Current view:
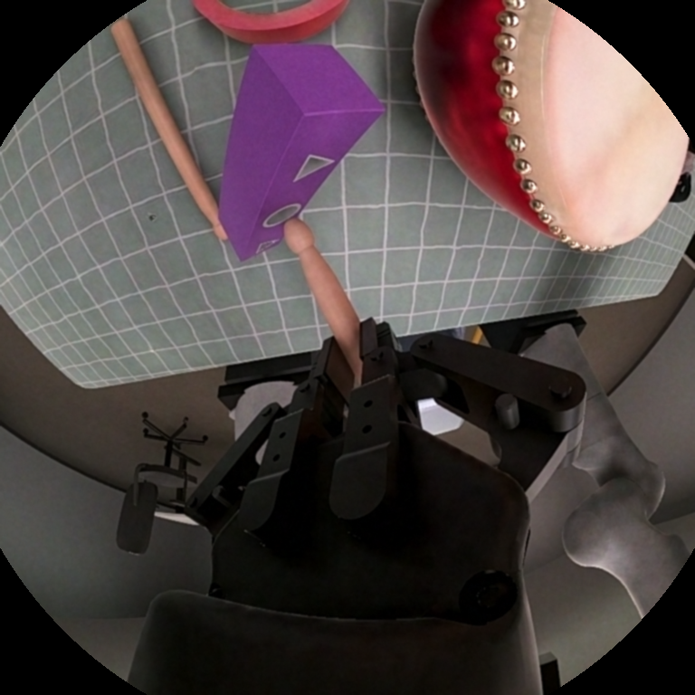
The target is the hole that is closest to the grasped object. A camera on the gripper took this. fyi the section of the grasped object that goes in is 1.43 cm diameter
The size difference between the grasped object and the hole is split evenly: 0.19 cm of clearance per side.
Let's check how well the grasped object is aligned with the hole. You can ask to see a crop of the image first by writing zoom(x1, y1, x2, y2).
zoom(210, 160, 340, 290)
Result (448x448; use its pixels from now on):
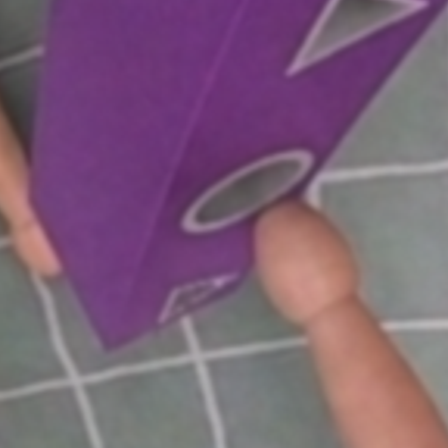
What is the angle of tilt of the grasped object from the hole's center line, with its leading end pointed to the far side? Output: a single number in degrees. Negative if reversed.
5
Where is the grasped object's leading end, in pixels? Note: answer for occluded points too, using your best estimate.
(275, 206)
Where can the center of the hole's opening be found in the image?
(247, 192)
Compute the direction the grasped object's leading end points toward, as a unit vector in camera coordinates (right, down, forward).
[-0.46, -0.88, -0.14]
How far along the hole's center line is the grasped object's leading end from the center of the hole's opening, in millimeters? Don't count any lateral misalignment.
4.3 mm
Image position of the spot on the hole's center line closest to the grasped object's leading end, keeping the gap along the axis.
(260, 214)
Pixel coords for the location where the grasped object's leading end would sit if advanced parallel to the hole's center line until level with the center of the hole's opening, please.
(262, 183)
